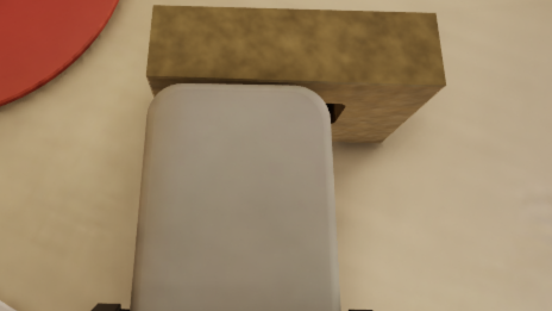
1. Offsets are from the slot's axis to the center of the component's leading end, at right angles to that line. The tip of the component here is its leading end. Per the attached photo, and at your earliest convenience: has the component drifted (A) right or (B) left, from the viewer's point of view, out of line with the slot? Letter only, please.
B
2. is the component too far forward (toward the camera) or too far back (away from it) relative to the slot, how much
too far forward, 27 mm
